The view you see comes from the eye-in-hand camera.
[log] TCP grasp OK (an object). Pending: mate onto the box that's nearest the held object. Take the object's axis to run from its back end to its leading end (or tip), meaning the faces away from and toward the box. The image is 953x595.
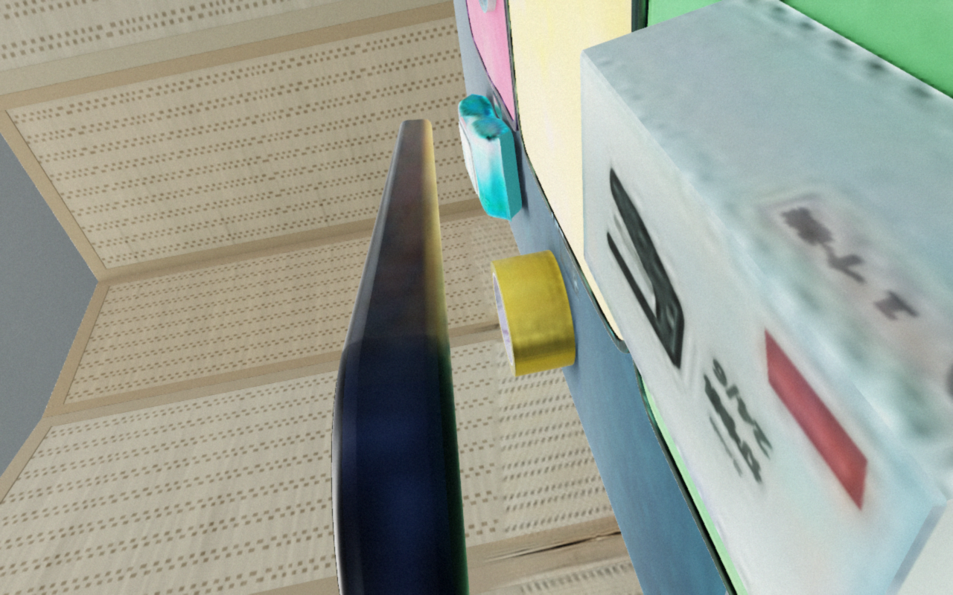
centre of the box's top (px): (669, 315)
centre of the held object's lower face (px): (451, 370)
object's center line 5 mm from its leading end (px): (426, 372)
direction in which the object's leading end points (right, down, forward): [1.00, -0.08, 0.05]
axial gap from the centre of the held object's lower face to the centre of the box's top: 44.4 mm
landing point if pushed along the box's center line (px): (661, 327)
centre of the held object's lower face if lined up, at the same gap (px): (448, 360)

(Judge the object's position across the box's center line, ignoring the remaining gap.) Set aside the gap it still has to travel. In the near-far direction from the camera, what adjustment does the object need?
Move it nearer the camera.

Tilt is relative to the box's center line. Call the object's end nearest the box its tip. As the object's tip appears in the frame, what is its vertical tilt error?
Tip tilted down

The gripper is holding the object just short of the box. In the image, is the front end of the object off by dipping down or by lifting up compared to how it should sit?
down

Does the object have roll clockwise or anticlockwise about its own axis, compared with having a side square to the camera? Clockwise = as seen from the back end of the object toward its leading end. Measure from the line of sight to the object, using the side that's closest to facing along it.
clockwise

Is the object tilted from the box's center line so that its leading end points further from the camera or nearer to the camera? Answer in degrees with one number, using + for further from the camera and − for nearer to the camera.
1

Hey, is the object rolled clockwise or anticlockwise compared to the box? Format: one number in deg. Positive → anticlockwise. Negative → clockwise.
17
